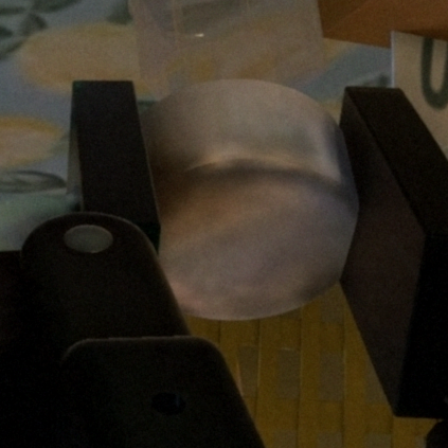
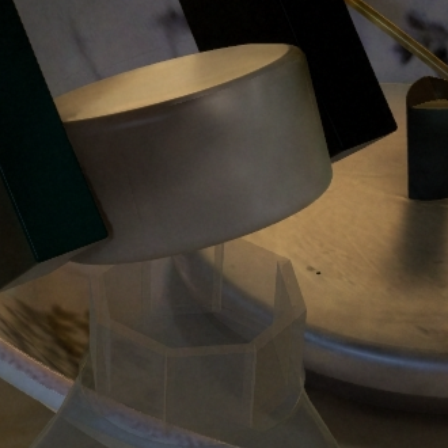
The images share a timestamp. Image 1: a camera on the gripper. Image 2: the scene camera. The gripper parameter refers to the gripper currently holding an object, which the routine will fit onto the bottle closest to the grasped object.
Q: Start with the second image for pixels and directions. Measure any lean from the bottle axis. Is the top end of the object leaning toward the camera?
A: No

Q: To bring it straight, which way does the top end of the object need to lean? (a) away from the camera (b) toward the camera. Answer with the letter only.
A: b

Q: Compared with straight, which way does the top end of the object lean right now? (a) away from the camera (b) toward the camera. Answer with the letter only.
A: a

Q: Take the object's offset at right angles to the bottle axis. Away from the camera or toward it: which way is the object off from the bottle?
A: toward

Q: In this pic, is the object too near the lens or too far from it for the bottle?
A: Too near

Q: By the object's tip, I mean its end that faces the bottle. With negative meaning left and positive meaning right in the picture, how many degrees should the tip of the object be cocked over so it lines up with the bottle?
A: -17°
